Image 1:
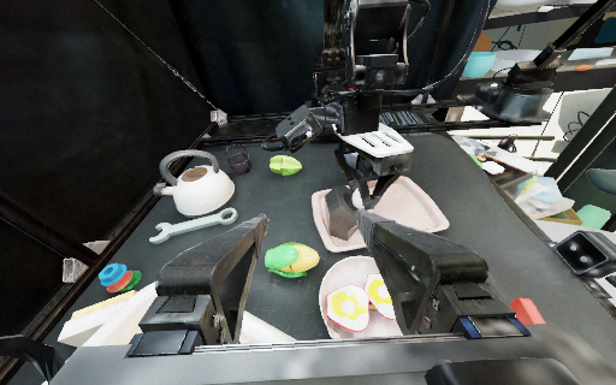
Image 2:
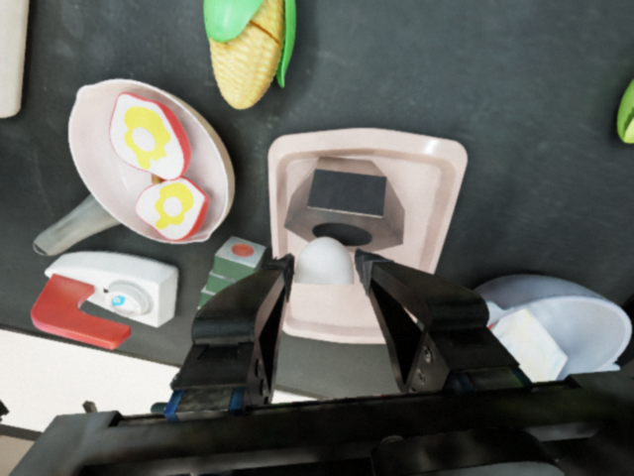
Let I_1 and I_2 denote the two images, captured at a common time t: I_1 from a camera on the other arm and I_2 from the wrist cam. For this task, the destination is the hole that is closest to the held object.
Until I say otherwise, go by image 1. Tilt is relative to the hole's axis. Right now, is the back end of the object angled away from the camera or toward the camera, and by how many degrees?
Away from the camera, 12 degrees

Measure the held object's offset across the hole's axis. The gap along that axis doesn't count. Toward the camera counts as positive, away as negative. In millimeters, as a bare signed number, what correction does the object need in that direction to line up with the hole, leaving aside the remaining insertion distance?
-10

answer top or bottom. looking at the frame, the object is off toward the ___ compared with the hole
bottom
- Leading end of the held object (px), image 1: (354, 205)
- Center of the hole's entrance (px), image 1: (352, 202)
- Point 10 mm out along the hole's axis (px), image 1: (356, 199)
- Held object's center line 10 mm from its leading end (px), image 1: (359, 201)
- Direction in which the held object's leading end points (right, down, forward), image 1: [-0.71, 0.62, 0.33]
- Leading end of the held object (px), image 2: (325, 237)
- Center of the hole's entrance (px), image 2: (341, 235)
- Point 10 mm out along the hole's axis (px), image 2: (339, 249)
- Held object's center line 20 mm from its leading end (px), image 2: (324, 267)
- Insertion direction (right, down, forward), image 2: [0.18, -0.93, 0.33]
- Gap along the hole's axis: 4 mm
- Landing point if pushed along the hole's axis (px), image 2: (326, 231)
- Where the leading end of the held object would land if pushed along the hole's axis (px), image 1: (352, 206)
